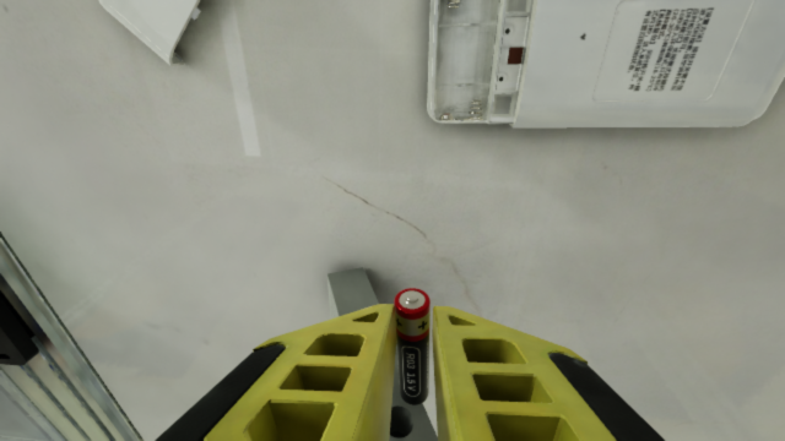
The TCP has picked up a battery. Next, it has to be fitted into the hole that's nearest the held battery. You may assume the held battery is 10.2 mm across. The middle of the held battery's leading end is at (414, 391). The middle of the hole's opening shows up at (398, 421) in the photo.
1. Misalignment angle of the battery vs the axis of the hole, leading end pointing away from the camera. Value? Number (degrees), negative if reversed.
+1
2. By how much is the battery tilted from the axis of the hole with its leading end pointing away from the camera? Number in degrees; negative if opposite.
+1
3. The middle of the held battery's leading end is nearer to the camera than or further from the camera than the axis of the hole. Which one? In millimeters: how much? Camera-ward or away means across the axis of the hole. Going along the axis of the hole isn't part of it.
Further, 2.6 mm
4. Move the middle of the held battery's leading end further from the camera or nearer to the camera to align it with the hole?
Nearer
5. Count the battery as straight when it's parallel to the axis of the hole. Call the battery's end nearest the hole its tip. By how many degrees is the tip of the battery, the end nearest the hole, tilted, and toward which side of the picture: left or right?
5° to the right
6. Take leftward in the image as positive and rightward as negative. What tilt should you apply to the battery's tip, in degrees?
5°
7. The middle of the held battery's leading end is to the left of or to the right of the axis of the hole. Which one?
Right
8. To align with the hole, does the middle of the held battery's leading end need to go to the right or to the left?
Left
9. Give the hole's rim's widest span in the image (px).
32 px
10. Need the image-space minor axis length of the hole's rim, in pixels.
30 px
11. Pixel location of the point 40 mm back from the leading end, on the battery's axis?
(412, 308)
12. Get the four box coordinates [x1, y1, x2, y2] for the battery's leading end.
[399, 378, 428, 406]
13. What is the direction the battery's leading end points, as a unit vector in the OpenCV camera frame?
[0.05, 0.87, 0.50]
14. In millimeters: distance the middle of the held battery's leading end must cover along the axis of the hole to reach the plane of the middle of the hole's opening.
15.3 mm
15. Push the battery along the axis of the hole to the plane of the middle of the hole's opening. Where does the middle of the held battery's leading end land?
(411, 416)
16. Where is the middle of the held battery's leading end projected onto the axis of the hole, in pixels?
(400, 396)
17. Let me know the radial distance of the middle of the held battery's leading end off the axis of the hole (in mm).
5.1 mm
